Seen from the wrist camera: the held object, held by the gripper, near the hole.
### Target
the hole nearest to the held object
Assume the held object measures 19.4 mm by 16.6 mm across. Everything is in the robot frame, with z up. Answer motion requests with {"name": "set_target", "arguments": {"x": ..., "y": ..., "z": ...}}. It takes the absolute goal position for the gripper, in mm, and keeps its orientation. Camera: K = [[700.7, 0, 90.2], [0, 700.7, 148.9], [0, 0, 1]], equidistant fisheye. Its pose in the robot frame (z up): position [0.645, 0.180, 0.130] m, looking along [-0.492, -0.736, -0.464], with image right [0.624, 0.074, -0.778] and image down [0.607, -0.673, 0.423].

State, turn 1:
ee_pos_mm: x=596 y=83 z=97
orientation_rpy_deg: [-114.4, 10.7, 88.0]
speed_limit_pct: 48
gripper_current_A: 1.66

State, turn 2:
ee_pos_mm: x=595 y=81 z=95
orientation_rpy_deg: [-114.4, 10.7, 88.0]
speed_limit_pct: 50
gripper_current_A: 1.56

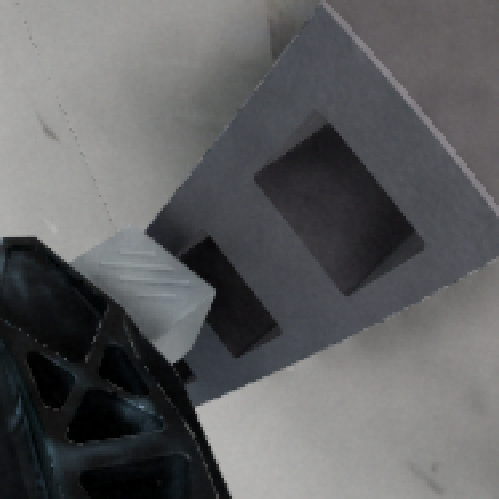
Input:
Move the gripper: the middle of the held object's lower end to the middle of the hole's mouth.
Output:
{"name": "set_target", "arguments": {"x": 604, "y": 85, "z": 91}}

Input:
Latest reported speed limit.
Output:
50%

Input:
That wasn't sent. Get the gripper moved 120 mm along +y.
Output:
{"name": "set_target", "arguments": {"x": 595, "y": 201, "z": 95}}

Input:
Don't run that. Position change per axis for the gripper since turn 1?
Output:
x=-1 y=-2 z=-2
